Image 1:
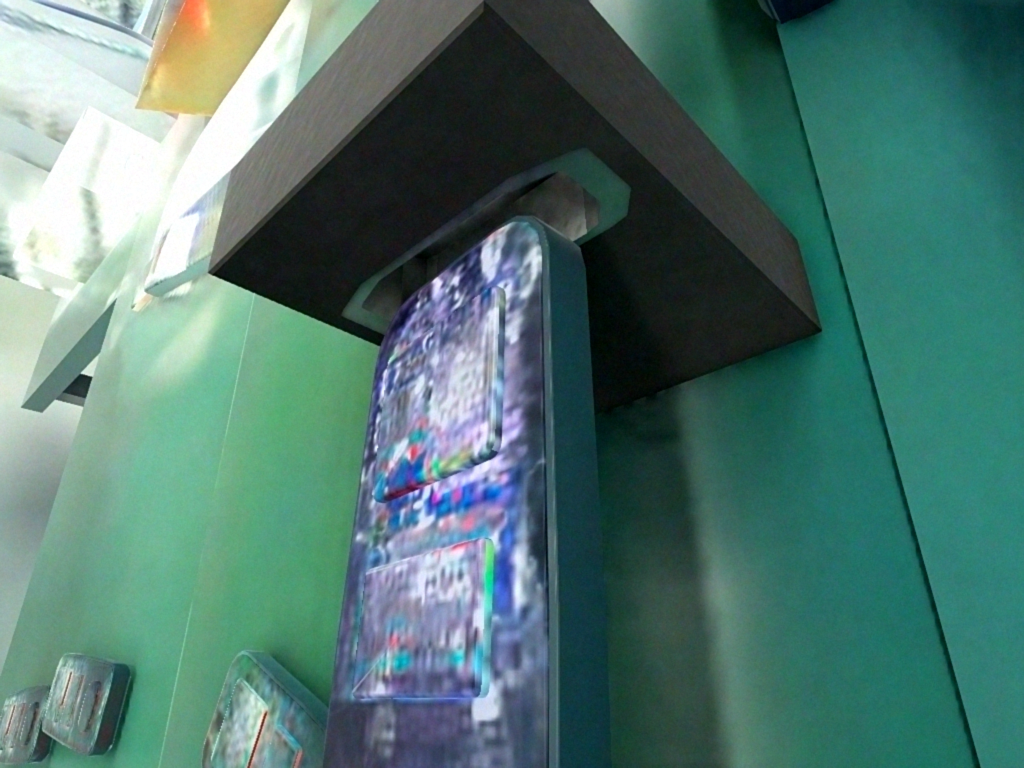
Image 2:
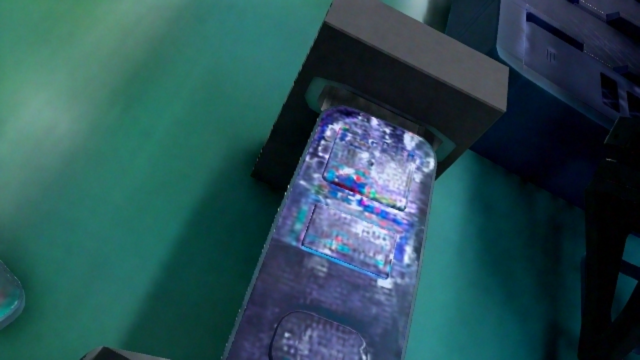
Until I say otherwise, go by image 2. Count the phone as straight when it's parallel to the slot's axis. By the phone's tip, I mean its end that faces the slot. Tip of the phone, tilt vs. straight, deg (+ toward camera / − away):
-2°

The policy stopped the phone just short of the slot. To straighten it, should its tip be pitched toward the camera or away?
Its tip should be pitched toward the camera.

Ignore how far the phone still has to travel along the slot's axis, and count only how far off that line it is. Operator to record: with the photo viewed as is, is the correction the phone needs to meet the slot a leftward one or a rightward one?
Leftward

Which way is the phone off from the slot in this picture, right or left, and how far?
Right, 0.9 mm

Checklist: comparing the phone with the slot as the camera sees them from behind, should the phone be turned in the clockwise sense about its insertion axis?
Yes
